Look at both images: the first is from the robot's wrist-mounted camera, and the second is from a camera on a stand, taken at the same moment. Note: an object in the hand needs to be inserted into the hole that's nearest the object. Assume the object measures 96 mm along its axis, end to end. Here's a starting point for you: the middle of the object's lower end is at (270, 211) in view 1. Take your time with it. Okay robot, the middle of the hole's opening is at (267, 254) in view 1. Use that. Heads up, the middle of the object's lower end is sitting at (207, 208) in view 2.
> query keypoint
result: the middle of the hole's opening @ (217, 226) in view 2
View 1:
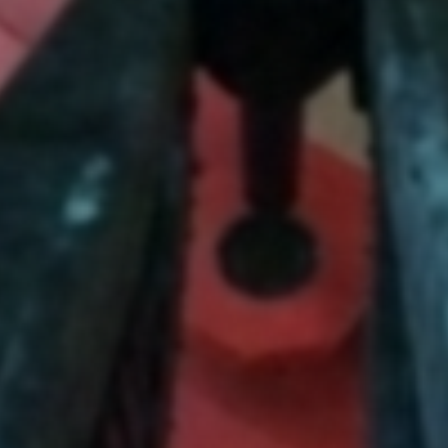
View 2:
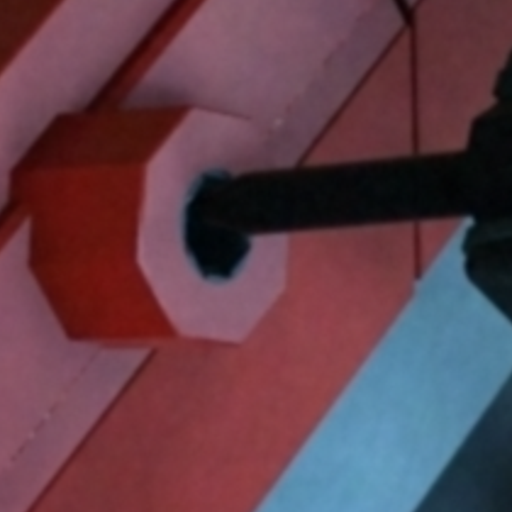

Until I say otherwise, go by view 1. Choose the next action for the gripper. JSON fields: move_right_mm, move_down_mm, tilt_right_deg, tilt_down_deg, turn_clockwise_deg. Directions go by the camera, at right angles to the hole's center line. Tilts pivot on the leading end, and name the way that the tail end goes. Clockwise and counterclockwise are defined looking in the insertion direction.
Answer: {"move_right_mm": -0.3, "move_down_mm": 4.4, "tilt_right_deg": 1, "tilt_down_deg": 8, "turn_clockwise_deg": 0}
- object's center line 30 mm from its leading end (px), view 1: (271, 83)
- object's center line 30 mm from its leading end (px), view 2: (435, 186)
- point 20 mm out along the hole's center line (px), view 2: (384, 219)
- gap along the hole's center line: 0.0023 m
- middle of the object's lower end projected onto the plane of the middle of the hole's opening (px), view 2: (188, 208)
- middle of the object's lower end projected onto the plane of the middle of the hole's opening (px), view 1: (270, 216)
